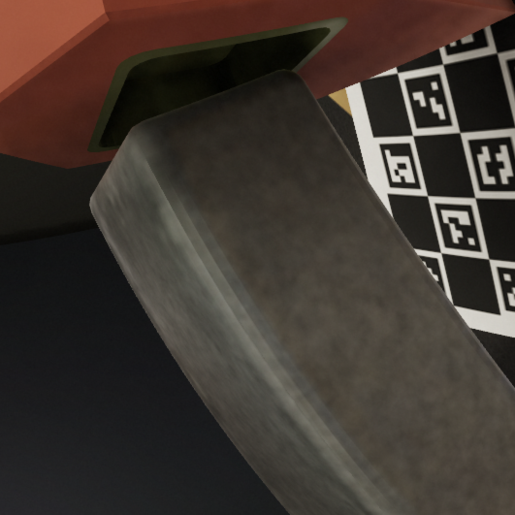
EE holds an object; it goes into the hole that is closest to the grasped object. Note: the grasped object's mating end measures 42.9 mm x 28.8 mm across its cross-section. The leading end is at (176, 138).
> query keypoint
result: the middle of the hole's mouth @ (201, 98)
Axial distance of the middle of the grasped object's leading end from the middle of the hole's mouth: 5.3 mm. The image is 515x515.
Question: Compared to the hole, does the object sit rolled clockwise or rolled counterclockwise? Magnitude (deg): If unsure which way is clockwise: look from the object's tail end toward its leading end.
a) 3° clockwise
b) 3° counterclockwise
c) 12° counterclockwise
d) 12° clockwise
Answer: a
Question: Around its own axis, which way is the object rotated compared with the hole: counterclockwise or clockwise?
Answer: clockwise
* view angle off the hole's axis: 75°
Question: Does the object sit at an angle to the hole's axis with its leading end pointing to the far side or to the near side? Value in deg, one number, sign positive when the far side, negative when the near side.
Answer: -1
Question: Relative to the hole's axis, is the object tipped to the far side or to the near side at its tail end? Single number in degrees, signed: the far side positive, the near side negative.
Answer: +1
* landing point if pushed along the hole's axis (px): (166, 107)
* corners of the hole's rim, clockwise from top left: (133, 61), (340, 22), (241, 118), (95, 150)
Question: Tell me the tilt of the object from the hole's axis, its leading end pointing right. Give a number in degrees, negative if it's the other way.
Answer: -9
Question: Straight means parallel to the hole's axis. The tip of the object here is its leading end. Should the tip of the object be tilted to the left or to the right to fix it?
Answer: The tip should be tilted to the right.
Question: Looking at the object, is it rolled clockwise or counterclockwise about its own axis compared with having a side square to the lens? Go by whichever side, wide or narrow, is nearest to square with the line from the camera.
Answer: clockwise
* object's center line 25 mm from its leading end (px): (255, 274)
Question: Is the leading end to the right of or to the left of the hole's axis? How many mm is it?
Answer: 5.9 mm left
